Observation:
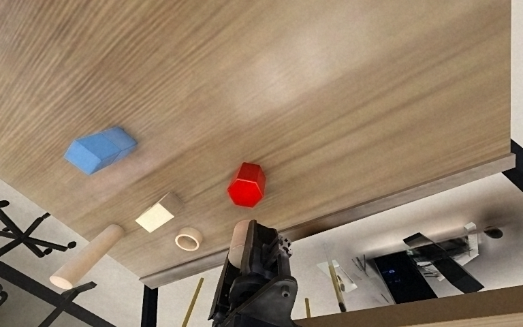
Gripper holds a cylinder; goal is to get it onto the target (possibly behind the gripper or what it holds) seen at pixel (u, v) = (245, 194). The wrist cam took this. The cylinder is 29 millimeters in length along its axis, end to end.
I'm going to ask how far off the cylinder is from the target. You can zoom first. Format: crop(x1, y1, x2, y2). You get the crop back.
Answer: crop(190, 150, 300, 260)
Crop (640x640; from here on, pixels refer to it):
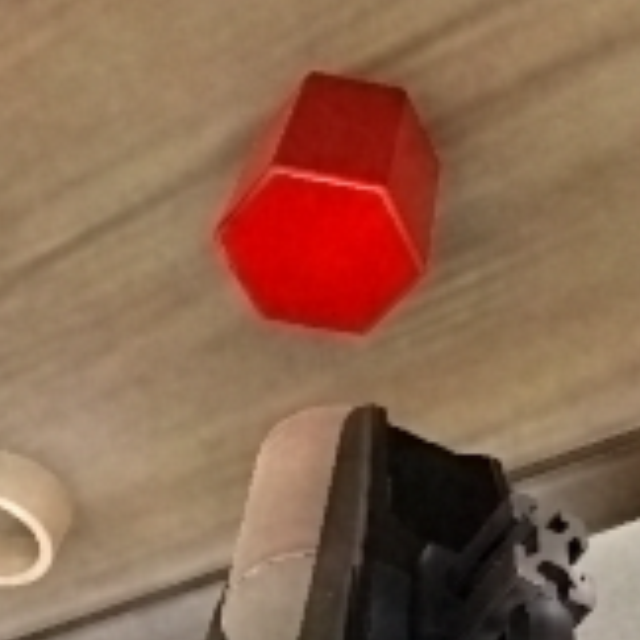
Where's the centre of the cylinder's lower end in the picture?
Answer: x=343, y=469
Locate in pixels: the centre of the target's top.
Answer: x=319, y=257
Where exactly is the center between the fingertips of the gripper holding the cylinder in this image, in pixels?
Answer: x=353, y=512
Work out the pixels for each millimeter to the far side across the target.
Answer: 4.1
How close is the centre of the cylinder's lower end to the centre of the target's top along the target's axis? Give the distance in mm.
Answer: 36.2 mm
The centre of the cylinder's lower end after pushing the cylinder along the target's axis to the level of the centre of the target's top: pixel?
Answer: x=372, y=324
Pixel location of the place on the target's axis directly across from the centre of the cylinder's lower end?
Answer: x=278, y=395
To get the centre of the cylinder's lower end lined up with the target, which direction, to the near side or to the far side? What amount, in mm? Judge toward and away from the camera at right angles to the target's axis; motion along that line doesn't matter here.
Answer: Near side, 13.2 mm
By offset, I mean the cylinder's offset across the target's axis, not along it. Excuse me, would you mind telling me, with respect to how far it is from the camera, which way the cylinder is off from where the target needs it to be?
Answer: Too far from the camera
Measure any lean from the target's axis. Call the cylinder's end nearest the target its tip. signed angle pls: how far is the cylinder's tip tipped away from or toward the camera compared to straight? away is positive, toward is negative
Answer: +4°
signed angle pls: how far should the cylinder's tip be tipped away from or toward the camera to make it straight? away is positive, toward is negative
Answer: -4°
